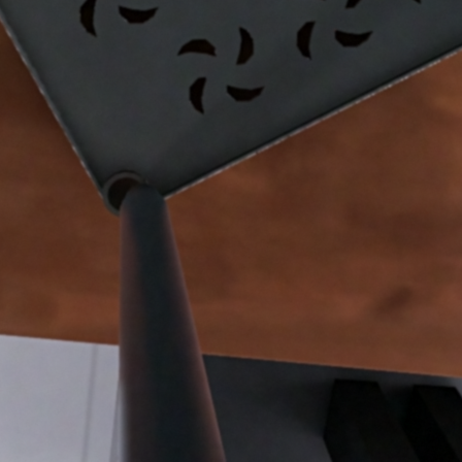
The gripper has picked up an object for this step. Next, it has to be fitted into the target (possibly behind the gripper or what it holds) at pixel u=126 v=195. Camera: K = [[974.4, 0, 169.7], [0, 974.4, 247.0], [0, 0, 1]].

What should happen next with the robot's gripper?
Swing the object's rear end 8 degrees farther from the camera, pivoting on its leading end. Move the object 5.5 mm left and 2.4 mm closer to the camera. Then guide it straight in.
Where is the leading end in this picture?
(142, 201)
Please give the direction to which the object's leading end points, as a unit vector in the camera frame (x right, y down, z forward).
[-0.05, -0.24, 0.97]
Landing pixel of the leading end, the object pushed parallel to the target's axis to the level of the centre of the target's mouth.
(142, 199)
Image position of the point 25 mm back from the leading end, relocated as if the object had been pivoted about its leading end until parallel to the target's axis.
(146, 227)
